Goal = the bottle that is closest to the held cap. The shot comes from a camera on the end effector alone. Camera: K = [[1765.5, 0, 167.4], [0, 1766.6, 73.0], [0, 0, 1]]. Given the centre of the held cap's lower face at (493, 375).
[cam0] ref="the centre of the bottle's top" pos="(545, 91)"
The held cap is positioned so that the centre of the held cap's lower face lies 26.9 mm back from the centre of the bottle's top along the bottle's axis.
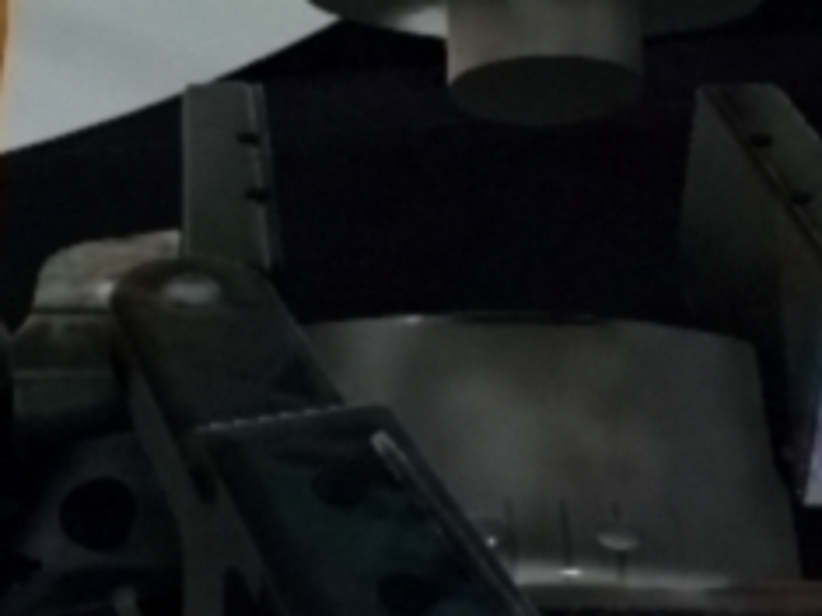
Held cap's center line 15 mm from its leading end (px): (505, 544)
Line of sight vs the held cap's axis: 70°
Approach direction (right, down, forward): [0.03, -0.93, 0.38]
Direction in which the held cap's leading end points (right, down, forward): [0.02, -0.87, 0.49]
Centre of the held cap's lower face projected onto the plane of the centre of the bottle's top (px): (482, 93)
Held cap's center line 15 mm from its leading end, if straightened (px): (499, 549)
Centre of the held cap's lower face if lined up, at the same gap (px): (560, 375)
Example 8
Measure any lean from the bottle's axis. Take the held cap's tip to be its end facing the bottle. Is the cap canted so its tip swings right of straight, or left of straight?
Left
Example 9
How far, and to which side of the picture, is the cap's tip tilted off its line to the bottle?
2° to the left
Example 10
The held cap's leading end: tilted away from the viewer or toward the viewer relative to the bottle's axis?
Away
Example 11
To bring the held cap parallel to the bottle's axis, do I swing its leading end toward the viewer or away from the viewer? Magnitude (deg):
Toward, 7°
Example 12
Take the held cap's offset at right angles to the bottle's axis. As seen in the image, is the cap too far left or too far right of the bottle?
Too far left
